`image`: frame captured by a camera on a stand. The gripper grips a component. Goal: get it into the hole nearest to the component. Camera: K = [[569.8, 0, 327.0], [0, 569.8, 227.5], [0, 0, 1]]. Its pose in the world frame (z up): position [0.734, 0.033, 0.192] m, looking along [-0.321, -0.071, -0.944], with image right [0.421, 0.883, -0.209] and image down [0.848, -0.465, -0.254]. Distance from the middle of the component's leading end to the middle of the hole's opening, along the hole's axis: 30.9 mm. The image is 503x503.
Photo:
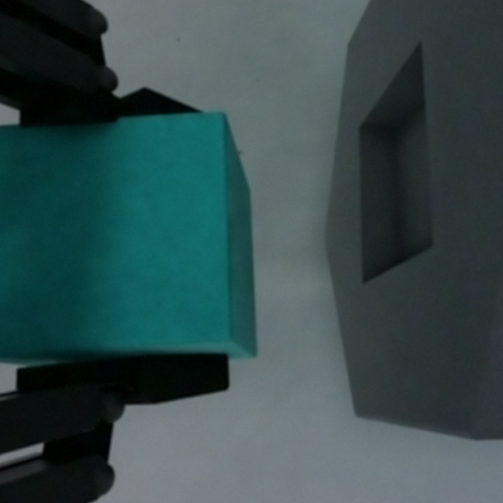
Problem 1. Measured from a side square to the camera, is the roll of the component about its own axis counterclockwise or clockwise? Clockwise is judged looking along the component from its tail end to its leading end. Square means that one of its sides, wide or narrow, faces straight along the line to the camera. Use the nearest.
counterclockwise
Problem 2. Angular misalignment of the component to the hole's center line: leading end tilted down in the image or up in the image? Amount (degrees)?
8° up
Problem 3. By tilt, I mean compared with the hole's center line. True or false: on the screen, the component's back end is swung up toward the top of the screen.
False
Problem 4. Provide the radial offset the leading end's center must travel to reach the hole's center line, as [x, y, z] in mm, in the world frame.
[-16.0, 7.7, 0.4]
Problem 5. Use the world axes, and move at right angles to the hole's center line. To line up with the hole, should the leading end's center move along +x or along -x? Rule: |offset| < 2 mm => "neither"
-x
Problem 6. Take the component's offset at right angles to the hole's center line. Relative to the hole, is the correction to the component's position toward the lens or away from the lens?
Away from the lens
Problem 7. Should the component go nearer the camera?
No
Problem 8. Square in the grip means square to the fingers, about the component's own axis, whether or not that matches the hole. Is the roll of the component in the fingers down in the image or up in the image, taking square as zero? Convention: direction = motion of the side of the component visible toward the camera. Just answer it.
up
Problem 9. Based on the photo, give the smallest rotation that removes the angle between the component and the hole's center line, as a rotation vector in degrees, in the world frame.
[-13, 4, -4]
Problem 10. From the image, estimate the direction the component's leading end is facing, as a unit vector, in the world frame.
[0.35, 0.91, -0.23]
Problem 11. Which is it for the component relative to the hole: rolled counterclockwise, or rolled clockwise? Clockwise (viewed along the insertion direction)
counterclockwise
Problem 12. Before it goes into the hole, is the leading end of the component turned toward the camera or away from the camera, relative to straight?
toward
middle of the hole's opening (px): (388, 175)
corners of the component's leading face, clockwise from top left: (225, 109), (250, 189), (258, 358), (232, 340)
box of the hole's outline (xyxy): [358, 39, 433, 284]
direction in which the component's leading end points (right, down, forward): [1.00, -0.07, 0.04]
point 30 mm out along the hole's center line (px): (250, 163)
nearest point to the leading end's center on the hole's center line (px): (246, 163)
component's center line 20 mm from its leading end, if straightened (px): (137, 243)
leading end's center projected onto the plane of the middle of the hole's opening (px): (390, 255)
